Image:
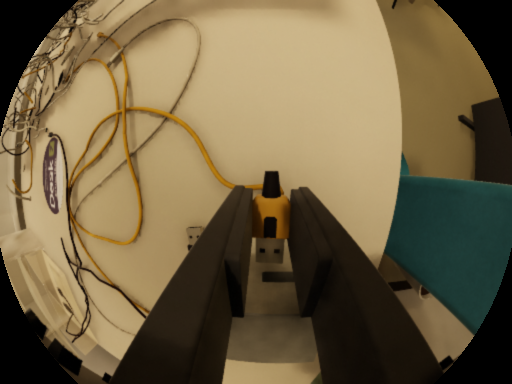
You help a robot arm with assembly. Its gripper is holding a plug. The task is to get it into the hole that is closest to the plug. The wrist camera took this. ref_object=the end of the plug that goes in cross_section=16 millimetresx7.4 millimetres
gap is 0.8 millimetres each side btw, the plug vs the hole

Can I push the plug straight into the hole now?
No. Tilt the plug's tail end 3° farther from the camera, pivoting on its leading end. Shift the plug 5.3 mm right and 2.6 mm closer to the camera. Then guide it straight in.
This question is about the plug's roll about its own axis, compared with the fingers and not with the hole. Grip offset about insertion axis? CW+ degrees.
+6°
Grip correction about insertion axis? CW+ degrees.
-6°
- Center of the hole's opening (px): (280, 276)
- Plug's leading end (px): (269, 260)
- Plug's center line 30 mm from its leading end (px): (271, 194)
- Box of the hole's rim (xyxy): [260, 271, 301, 282]
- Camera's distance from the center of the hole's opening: 8.3 cm
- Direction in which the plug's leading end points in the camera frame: [0.00, 0.99, 0.17]
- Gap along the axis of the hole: 6.9 mm
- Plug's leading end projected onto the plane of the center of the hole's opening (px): (269, 273)
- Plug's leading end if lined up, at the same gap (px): (281, 263)
